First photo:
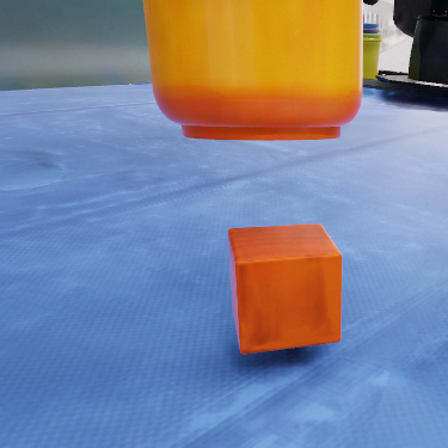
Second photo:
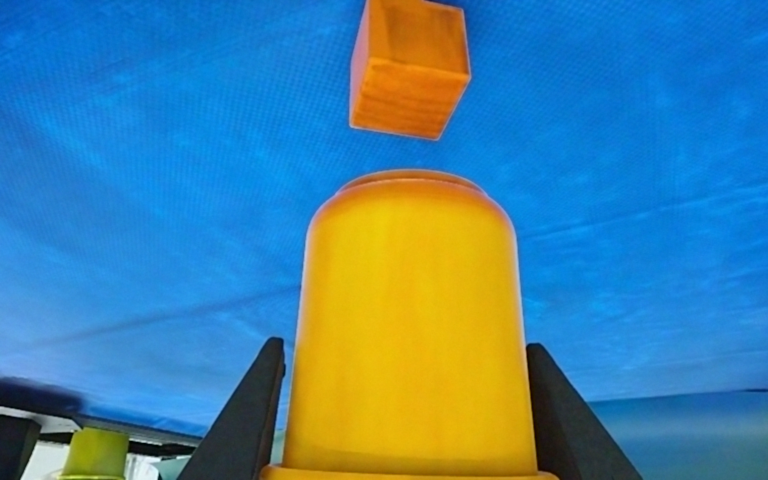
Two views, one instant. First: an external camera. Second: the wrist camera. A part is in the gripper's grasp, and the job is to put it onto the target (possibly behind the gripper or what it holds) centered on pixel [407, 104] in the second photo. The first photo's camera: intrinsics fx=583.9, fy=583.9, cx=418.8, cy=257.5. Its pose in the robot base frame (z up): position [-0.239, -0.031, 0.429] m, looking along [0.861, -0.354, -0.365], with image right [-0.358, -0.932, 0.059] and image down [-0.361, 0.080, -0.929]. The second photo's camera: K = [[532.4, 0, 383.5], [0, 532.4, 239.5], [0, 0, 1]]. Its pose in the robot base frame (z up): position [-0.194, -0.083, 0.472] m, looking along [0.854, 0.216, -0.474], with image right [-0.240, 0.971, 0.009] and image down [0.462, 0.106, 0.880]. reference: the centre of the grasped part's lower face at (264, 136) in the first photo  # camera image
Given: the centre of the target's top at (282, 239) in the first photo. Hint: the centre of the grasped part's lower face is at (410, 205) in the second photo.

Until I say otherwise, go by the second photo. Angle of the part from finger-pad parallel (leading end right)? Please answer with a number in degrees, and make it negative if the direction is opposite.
0
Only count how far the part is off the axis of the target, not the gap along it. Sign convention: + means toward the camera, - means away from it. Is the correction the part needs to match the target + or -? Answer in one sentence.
The correction is +.
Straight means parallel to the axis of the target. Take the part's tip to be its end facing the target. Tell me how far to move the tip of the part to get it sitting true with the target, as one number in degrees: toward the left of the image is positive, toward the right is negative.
3°
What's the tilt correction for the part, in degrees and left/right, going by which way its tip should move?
3° left
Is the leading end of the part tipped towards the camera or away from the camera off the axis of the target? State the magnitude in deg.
Towards, 7°
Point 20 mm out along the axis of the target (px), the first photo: (280, 162)
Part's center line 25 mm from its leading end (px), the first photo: (258, 30)
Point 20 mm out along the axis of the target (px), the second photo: (409, 168)
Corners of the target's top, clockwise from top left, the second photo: (368, 58), (473, 77), (438, 142), (348, 128)
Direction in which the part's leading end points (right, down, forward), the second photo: [0.03, -0.93, 0.36]
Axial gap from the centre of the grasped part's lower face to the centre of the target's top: 24.8 mm
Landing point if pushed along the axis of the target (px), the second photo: (407, 127)
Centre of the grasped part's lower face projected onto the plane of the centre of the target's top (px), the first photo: (267, 229)
